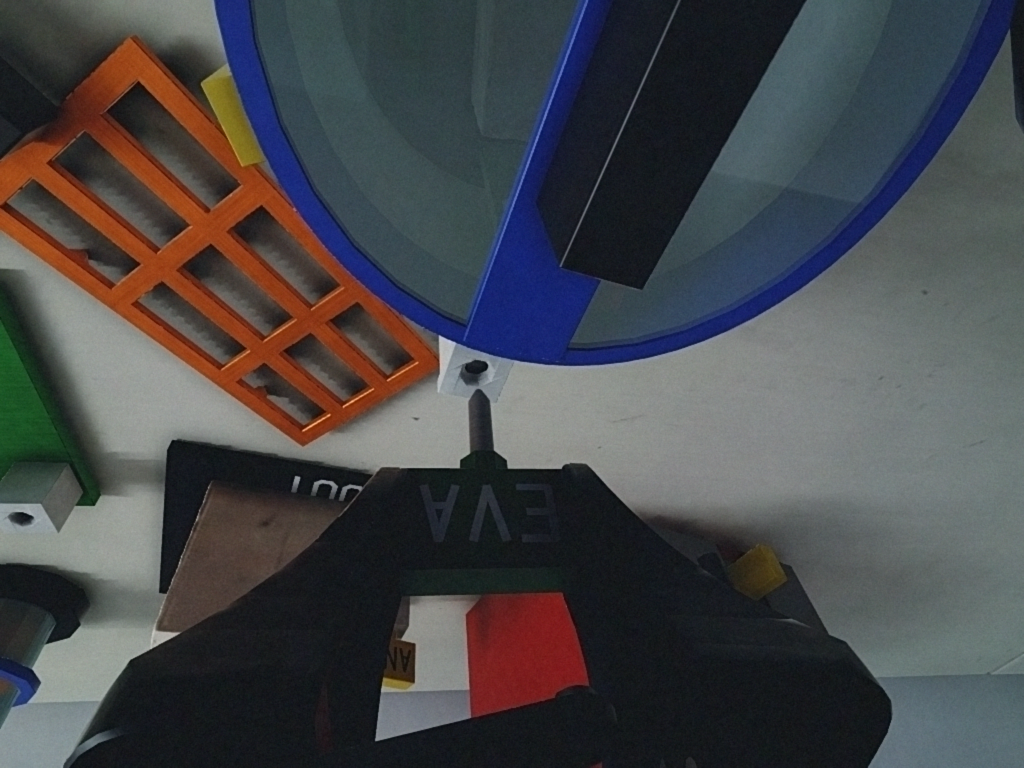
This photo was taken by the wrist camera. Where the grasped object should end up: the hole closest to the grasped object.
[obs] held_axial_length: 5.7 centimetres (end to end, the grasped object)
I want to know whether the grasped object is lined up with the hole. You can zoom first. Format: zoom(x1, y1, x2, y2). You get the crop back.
zoom(410, 350, 550, 490)
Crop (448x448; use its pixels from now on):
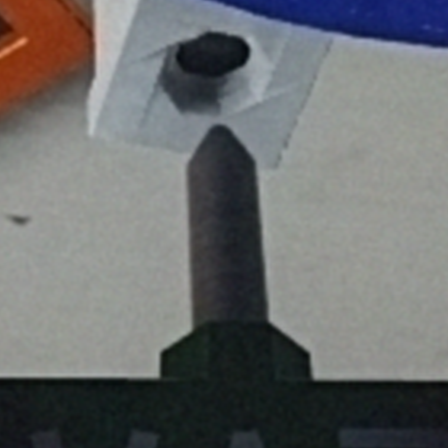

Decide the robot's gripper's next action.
It's lined up and straight, so slide it straight in.
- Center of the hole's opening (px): (216,73)
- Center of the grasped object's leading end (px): (219,132)
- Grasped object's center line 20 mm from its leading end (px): (229,301)
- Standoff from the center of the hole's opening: 7 mm
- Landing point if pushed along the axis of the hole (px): (213,77)
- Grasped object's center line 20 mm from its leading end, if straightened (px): (237,301)
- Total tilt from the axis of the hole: 2°
